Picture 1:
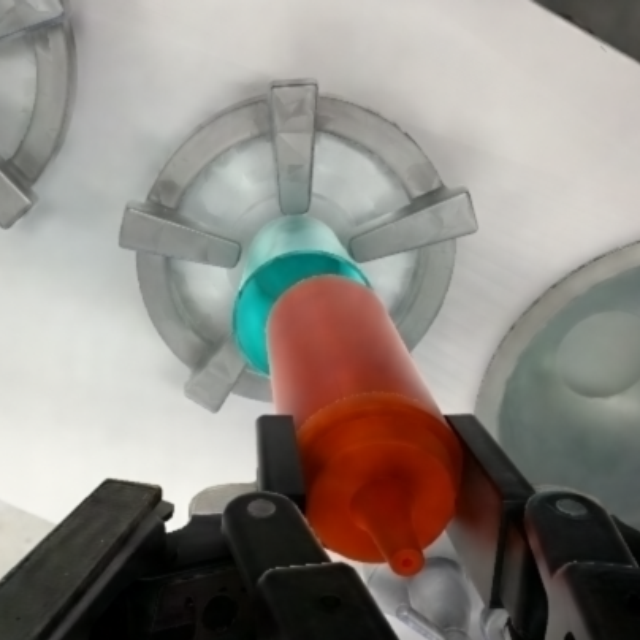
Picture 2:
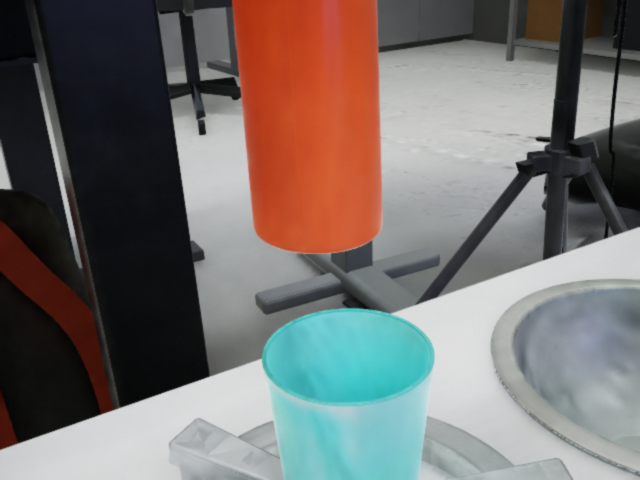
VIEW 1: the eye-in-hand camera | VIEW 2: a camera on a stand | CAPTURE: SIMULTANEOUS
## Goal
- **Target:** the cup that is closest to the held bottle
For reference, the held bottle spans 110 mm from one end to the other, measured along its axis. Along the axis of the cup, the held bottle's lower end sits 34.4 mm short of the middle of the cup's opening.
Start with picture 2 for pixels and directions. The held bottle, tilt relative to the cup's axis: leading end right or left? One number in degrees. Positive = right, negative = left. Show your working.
Leading end at (318, 227)
50 mm back along its center line: (313, 38)
If it were straight, that would be at (309, 37)
The difference has a component of 4.6 px right
At about 4.14 px/mm, that's 4.6 / 4.14 = 1.1 mm
Its back end leans asin(1.1 / 50) = 1° that way, so its leading end points left
=> -1

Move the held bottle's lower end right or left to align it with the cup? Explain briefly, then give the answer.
Leading end at (318, 227), cup at (347, 350)
Gap along the axis ≈ 34.4 mm
Pushed straight in, it lands at (323, 335)
Its miss has a component of 23.8 px left
Scale that way ≈ 3.48 px/mm
Offset = 23.8 / 3.48 = 6.8 mm
=> right

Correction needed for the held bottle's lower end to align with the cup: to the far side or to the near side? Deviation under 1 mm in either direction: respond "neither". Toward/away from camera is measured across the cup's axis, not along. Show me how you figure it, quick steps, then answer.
Picture 2: leading end at (318, 227), cup at (347, 350)
Picture 1: leading end at (326, 330), cup at (305, 320)
Let g be the gap along the axis, d the offset away from picture 2's camera, and s the offset to the right in picture 2
s ≈ -6.8 mm
In picture 2 it looks 33.3 mm out along the axis: 0.84 g + 0.55 d + 0.01 s = 33.3
In picture 1 it looks 5.5 mm across the axis (right is positive): 0.93 d + 0.36 s = 5.5
Solving: g = 34.1 mm, d = 8.5 mm
=> near side
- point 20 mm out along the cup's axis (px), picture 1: (309, 344)
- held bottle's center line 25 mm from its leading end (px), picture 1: (333, 368)
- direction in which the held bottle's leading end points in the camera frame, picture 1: [0.06, -0.45, 0.89]
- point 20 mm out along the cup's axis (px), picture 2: (345, 288)
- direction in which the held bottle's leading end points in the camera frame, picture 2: [0.02, 0.90, 0.43]
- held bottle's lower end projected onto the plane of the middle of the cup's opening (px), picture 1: (317, 291)

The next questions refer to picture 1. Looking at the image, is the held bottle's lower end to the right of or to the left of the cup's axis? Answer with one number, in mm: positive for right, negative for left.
5.7

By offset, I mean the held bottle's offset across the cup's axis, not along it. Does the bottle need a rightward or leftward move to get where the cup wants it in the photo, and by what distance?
Leftward, 5.7 mm

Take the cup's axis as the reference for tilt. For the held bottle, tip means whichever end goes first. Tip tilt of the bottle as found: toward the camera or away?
As found, the tip is tilted 2° toward the camera.

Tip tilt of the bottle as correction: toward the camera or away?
As correction, the tip should be tilted 2° away from the camera.
